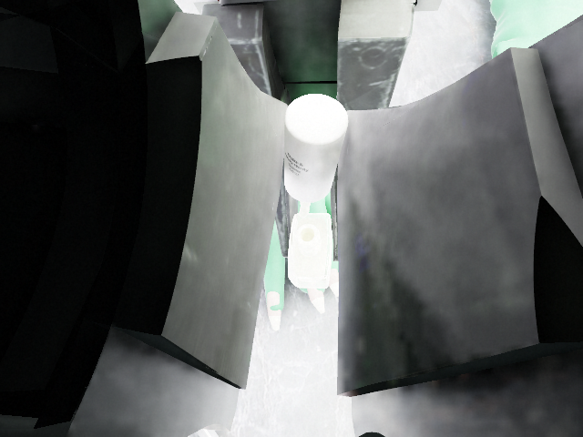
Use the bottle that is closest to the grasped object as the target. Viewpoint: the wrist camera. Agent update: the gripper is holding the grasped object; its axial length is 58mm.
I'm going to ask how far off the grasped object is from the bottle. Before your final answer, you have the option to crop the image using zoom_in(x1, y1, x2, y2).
zoom_in(250, 150, 360, 260)
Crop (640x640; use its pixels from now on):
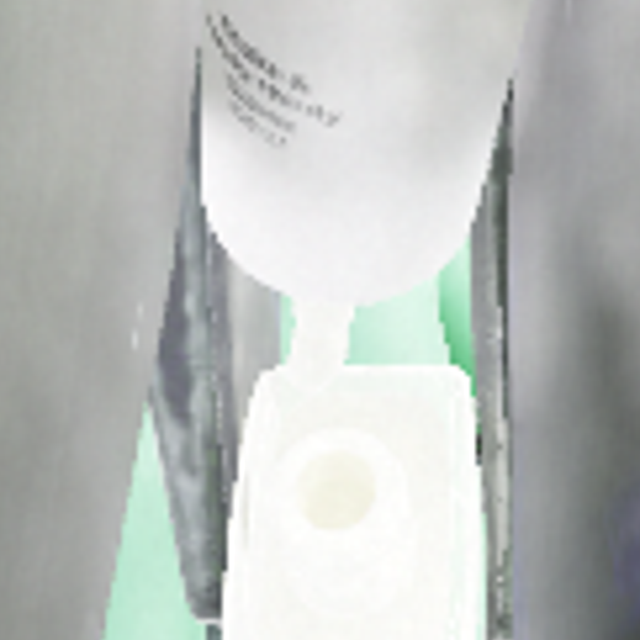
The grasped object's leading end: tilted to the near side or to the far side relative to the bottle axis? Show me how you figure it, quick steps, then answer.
If it were straight, the grasped object would be seen about 25° from end-on
It's seen about 24° from end-on
Its top leans 25 - 24 = 1° to the near side, so its leading end points to the far side
Final answer: far side
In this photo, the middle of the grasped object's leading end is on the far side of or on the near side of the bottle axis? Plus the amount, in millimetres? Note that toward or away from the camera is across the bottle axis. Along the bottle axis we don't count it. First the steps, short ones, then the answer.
Leading end at [314, 379], bottle at [335, 488]
Gap along the axis ≈ 21.4 mm
Pushed straight in, it lands at [335, 492]
Its miss has a component of 4.3 px to the near side
Scale that way ≈ 11.68 px/mm
Offset = 4.3 / 11.68 = 0.4 mm
Final answer: near side, 0.4 mm
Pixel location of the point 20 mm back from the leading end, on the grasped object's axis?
[332, 242]
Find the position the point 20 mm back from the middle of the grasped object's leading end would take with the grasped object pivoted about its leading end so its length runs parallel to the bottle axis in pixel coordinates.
[287, 240]
